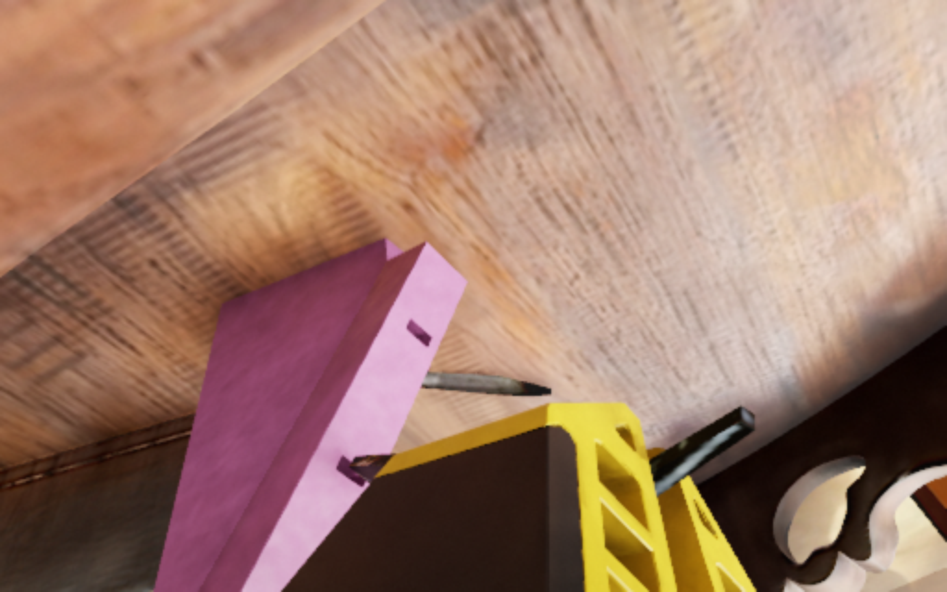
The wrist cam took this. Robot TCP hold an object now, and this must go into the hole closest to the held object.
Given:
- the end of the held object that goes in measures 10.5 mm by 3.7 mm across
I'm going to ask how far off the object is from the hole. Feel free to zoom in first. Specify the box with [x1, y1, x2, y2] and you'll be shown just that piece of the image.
[260, 400, 450, 590]
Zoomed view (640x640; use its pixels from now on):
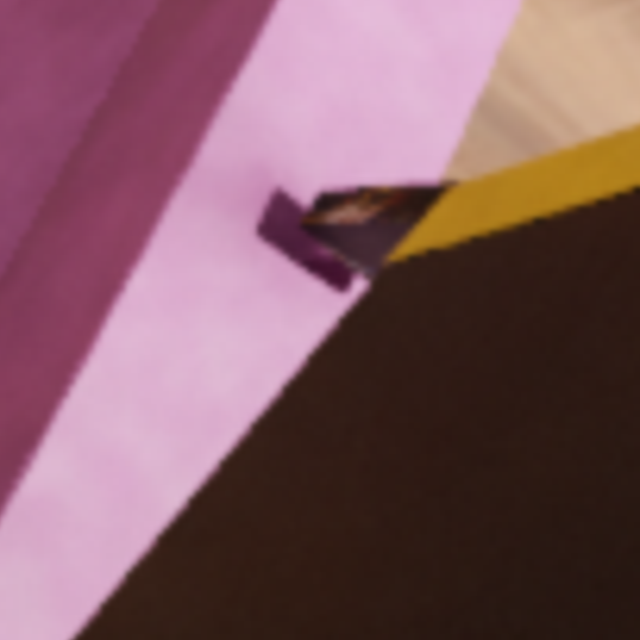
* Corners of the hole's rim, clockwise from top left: (276, 185), (368, 251), (346, 298), (251, 233)

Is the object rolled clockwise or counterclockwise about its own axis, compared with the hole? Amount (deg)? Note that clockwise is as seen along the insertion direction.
6° clockwise
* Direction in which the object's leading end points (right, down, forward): [-0.53, 0.18, 0.83]

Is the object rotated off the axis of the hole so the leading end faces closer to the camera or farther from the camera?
Farther
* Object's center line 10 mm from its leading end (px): (389, 241)
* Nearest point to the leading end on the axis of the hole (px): (338, 238)
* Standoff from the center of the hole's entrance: 4 mm
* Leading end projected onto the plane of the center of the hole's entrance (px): (316, 240)
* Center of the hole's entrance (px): (310, 242)
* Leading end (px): (344, 236)
